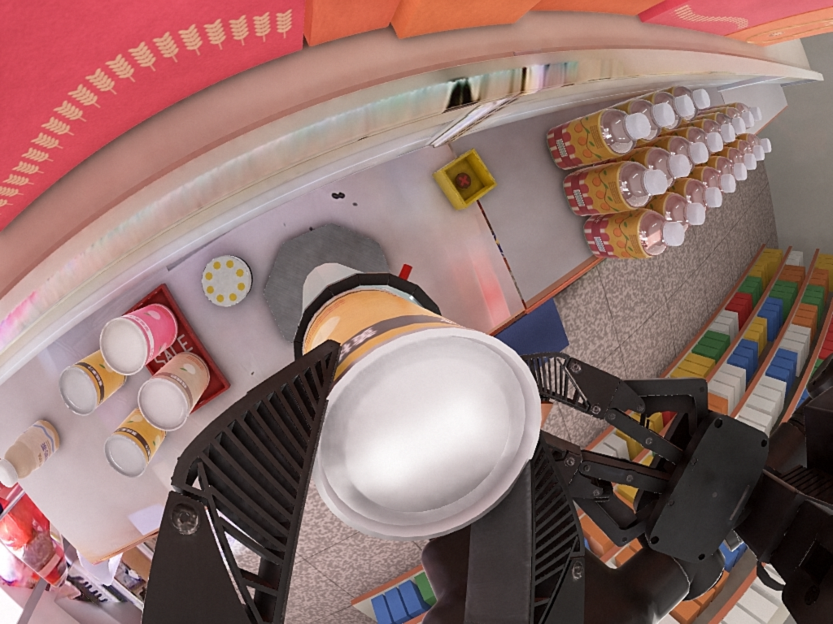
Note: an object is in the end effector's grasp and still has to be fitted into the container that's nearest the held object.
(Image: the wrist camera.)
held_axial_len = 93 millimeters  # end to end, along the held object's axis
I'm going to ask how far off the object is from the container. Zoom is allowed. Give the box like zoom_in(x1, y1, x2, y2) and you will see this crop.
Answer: zoom_in(200, 230, 520, 550)
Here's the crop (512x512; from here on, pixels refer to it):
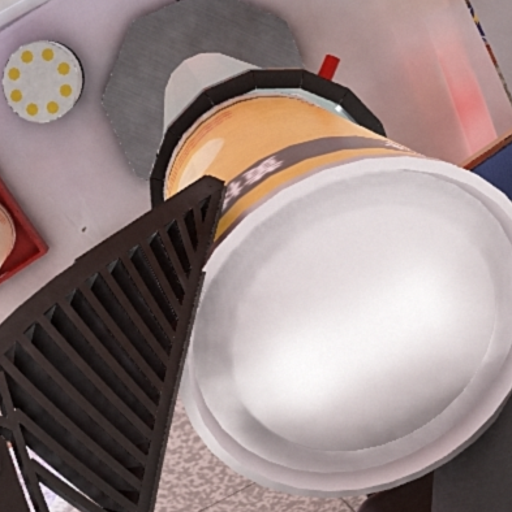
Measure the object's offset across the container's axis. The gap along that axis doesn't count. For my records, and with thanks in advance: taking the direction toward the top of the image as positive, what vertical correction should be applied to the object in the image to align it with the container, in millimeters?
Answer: -2 mm
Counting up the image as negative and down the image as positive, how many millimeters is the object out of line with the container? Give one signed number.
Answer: -2 mm
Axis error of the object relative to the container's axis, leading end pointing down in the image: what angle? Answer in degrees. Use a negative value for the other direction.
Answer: -0.2
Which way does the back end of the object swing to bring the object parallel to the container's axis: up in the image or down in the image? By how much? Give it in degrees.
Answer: up, 0.2 degrees
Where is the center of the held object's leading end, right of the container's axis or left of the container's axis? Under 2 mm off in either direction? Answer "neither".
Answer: left
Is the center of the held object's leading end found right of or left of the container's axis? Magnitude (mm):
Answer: left, 4 mm
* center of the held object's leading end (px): (267, 194)
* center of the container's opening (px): (279, 196)
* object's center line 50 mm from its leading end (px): (309, 254)
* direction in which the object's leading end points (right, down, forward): [-0.31, -0.16, 0.94]
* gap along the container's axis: 4 mm
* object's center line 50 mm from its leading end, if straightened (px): (306, 254)
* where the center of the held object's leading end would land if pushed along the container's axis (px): (265, 191)
